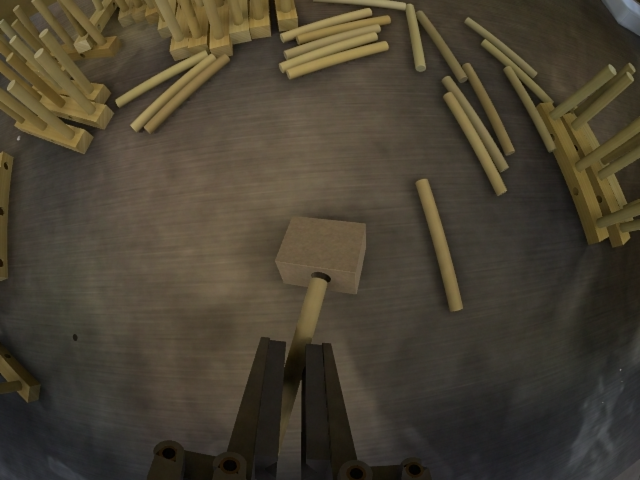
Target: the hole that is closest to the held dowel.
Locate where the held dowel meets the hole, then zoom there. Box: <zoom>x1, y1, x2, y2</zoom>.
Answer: <zoom>260, 240, 380, 360</zoom>
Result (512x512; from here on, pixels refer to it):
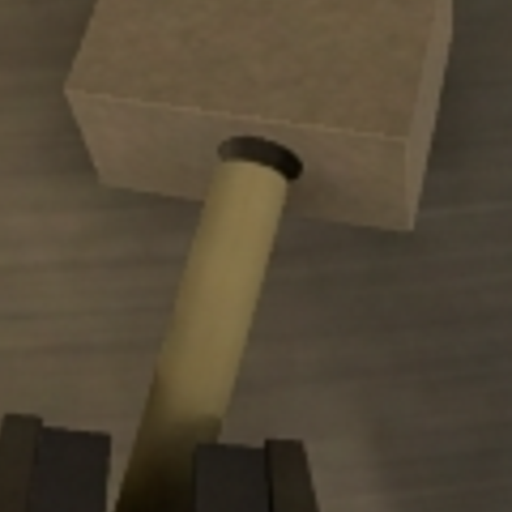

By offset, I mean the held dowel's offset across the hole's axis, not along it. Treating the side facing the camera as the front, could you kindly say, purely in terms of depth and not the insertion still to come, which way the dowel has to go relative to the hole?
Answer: Toward the back

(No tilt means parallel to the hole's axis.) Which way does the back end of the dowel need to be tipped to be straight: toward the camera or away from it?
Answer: The back end needs to be tipped toward the camera.

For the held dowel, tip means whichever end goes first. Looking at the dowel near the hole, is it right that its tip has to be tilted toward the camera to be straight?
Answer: No

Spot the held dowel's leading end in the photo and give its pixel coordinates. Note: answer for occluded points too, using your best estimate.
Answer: (252, 174)

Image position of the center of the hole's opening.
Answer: (260, 160)

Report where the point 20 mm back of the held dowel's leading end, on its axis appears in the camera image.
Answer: (210, 323)

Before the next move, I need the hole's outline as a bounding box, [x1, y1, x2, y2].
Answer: [218, 135, 303, 183]

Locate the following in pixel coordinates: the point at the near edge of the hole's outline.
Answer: (266, 138)

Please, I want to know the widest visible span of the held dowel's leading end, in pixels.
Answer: 75

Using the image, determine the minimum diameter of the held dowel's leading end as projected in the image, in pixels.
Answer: 27

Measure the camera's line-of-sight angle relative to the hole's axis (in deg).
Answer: 61

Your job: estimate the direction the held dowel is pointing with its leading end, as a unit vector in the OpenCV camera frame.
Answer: [0.25, -0.84, 0.47]

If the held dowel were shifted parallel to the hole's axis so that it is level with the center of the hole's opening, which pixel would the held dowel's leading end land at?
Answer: (259, 149)
